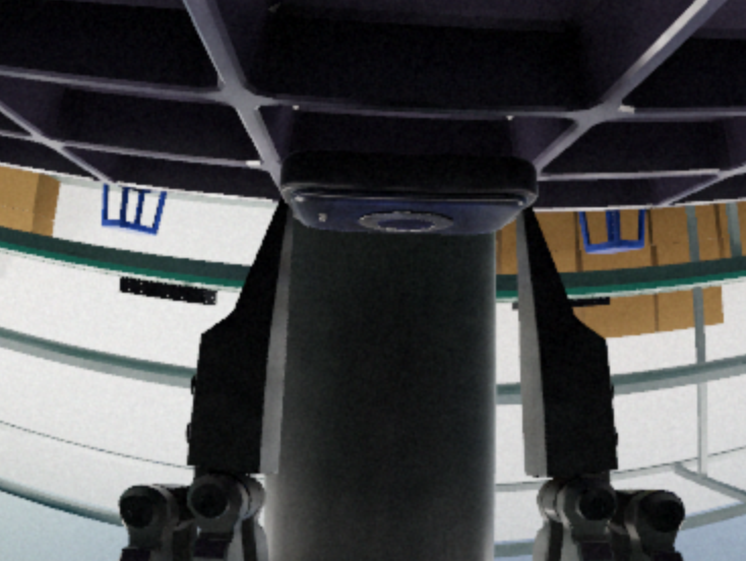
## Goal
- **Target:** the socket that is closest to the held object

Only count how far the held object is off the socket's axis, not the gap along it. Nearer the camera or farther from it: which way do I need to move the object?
Farther from it.

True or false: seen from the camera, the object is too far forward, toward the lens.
True

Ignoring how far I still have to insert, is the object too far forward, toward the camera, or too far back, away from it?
It's too far forward.

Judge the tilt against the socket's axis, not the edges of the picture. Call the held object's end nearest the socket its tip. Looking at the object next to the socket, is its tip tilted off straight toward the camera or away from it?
Its tip is tilted off away from the camera.
